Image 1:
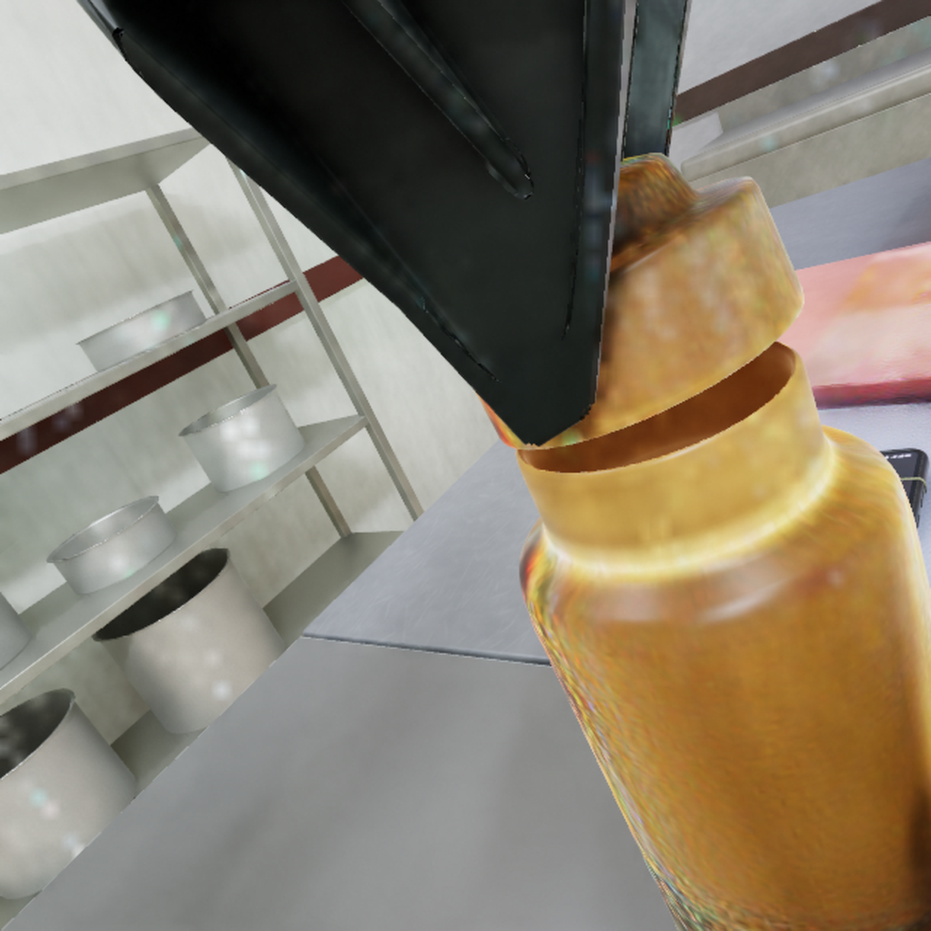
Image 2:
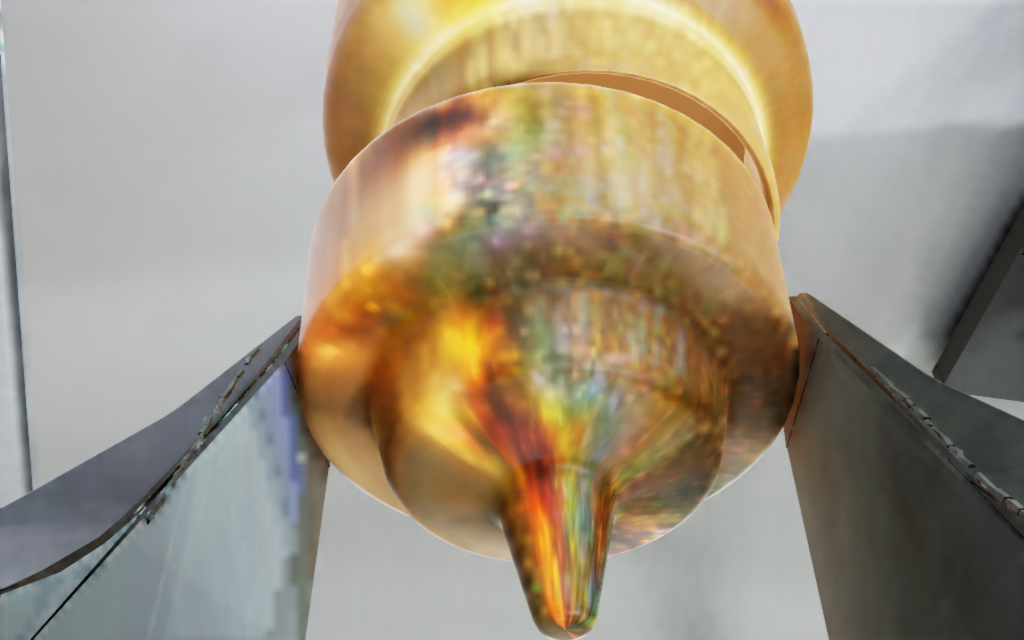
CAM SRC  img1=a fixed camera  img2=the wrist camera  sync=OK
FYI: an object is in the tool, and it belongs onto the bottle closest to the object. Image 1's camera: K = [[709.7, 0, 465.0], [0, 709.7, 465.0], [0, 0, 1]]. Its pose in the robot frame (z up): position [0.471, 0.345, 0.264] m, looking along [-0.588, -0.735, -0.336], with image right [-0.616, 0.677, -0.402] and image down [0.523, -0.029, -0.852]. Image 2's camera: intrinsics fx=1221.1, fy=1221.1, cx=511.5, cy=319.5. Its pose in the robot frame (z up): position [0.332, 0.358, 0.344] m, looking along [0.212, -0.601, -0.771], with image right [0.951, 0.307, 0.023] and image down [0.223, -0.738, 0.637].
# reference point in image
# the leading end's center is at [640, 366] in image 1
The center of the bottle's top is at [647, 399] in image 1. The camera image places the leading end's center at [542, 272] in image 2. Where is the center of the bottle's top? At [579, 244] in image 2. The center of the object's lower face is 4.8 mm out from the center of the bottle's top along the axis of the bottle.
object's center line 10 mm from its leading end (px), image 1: [616, 316]
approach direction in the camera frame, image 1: [0.40, 0.85, 0.34]
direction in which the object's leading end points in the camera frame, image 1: [0.48, 0.83, 0.27]
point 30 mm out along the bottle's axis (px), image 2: [598, 408]
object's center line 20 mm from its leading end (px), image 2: [547, 393]
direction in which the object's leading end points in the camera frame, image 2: [-0.01, -0.71, 0.70]
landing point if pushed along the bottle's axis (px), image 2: [540, 249]
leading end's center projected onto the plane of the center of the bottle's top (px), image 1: [648, 389]
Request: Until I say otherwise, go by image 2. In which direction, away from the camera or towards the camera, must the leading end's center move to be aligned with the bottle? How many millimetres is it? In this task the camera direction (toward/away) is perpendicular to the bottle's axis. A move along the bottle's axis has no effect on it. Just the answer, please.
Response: 0.1 mm towards
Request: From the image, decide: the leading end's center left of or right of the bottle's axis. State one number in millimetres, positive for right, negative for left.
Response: -5.0
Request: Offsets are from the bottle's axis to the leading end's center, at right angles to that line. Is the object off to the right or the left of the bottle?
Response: It's off to the left.
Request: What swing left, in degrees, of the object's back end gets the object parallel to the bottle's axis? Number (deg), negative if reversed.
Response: -1
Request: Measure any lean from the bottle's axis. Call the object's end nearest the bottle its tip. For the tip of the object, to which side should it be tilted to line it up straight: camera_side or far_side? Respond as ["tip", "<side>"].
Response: ["tip", "far_side"]
